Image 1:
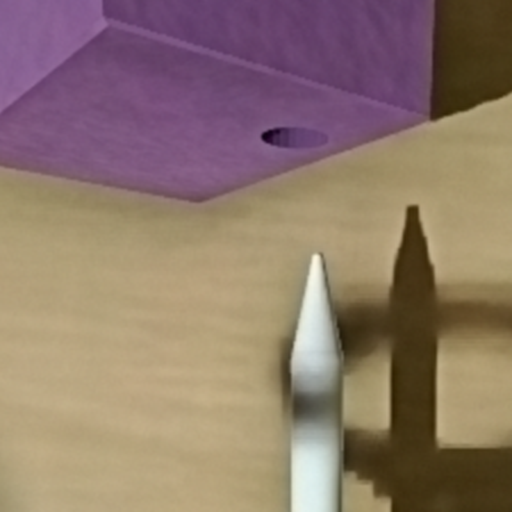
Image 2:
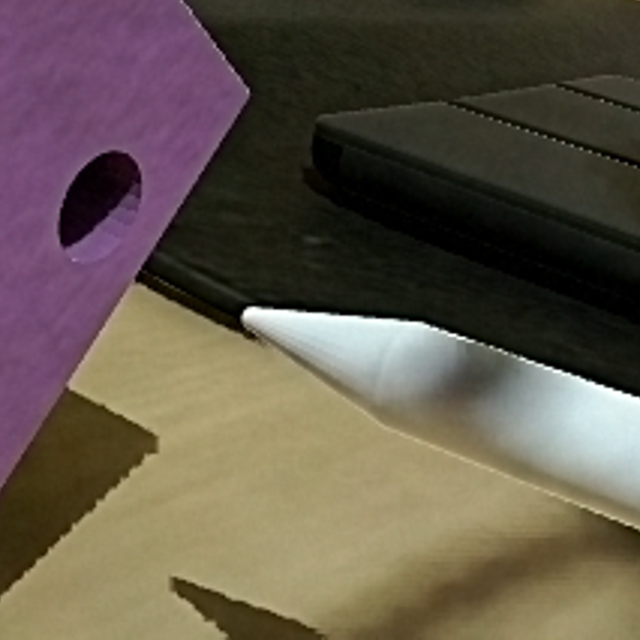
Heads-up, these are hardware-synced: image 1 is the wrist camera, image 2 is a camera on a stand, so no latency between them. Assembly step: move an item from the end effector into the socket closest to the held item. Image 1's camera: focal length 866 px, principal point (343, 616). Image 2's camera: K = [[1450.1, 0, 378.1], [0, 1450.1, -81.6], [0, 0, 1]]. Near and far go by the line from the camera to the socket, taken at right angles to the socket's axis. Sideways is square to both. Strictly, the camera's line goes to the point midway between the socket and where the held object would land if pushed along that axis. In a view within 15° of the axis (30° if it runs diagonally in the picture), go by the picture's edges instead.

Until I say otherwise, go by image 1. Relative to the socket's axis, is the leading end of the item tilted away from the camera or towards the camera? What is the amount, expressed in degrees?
Away, 4 degrees
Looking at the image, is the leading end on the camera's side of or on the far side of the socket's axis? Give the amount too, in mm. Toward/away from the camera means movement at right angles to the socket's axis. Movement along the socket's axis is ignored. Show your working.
Image 1: leading end at (317, 252), socket at (295, 138)
Image 2: leading end at (245, 315), socket at (101, 207)
Let g be the gap along the axis, d the offset away from image 1's camera, and s the offset to the right in image 1
s ≈ 3.8 mm
In image 1 it looks 16.5 mm out along the axis: 0.96 g + 0.27 d = 16.5
In image 2 it looks 3.7 mm across the axis (down is positive): 0.93 d - 0.37 s = 3.7
Solving: g = 15.6 mm, d = 5.5 mm
Answer: Far side, 5.5 mm
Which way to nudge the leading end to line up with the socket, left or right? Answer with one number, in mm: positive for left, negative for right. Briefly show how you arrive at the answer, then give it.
Leading end at (317, 252), socket at (295, 138)
Gap along the axis ≈ 15.6 mm
Pushed straight in, it lands at (318, 149)
Its miss has a component of 23.7 px right
Scale that way ≈ 6.31 px/mm
Offset = 23.7 / 6.31 = 3.8 mm
Answer: 3.8
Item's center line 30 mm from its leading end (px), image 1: (316, 437)
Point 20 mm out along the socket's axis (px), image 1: (294, 275)
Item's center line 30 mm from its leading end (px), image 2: (546, 428)
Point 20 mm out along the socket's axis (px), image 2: (269, 280)
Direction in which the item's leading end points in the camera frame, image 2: [-0.83, -0.14, 0.54]
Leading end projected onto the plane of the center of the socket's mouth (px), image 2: (118, 258)
